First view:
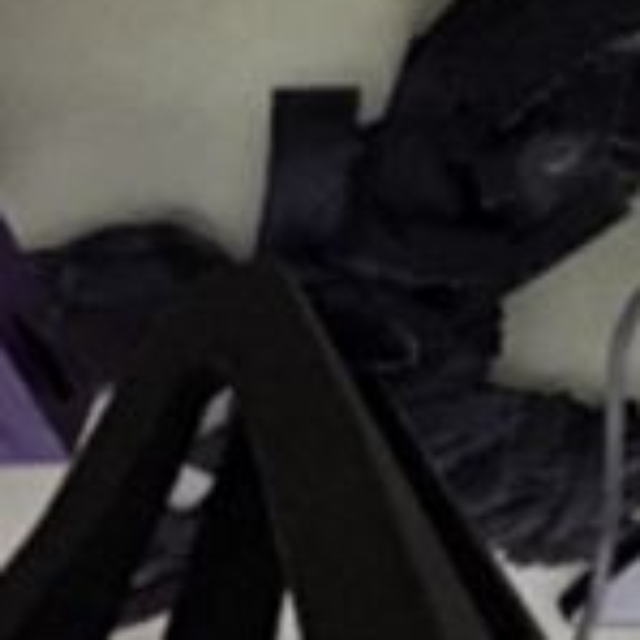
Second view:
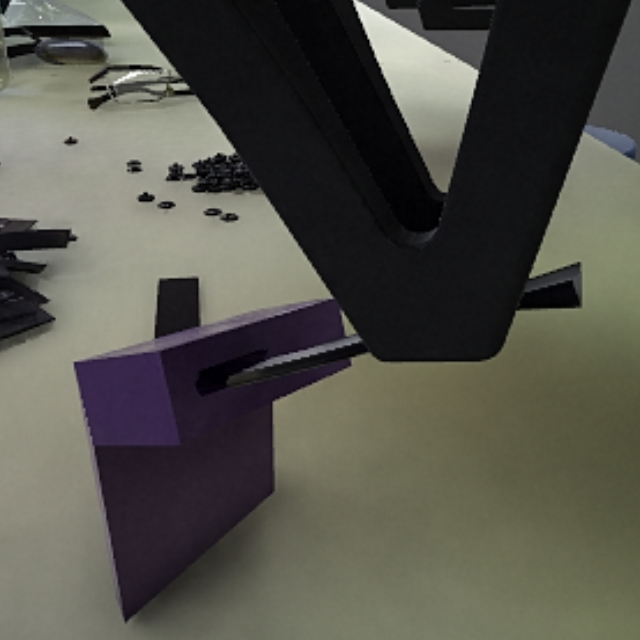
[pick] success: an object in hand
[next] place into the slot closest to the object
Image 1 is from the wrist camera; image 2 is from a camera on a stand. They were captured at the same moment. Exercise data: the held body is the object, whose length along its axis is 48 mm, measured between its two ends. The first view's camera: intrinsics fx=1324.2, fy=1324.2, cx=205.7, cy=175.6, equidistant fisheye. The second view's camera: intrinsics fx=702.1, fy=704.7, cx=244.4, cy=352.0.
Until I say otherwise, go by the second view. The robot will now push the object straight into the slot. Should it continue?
Not yet. Tilt the object's tail end 9° toward the bottom of the picture and 5° toward the viewer, pivoting on its leading end. Then guide it straight in.
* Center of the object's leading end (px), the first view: (64, 352)
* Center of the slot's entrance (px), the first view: (43, 354)
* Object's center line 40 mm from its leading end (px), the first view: (333, 330)
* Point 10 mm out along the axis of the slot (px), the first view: (109, 349)
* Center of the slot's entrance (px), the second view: (235, 371)
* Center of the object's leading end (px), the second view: (249, 373)
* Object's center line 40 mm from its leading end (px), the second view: (513, 297)
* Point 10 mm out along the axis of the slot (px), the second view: (286, 366)
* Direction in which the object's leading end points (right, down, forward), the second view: [-0.78, 0.24, 0.58]
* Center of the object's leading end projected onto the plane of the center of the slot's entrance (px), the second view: (234, 374)
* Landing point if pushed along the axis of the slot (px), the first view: (45, 354)
